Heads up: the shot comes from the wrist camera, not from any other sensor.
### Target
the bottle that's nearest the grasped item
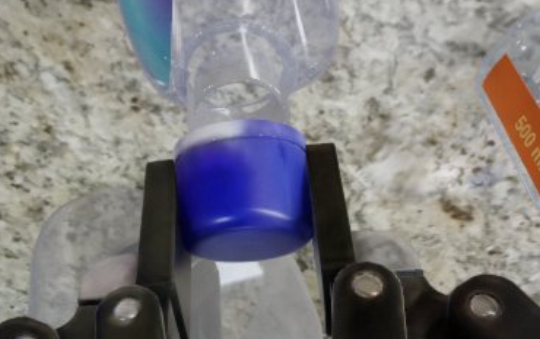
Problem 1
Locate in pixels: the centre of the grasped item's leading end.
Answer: [239, 148]

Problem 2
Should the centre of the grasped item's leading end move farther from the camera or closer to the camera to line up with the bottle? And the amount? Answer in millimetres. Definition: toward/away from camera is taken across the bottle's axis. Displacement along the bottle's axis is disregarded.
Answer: Farther, 1 mm

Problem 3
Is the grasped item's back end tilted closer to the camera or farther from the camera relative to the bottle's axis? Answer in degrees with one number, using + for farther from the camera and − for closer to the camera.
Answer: +25

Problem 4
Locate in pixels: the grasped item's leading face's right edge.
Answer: [306, 143]

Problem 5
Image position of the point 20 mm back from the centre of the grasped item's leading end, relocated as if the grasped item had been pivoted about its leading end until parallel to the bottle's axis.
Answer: [244, 210]

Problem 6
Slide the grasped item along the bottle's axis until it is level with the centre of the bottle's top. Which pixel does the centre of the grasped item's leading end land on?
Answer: [237, 118]

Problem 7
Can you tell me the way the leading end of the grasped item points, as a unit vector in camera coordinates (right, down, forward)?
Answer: [-0.06, -0.89, 0.45]
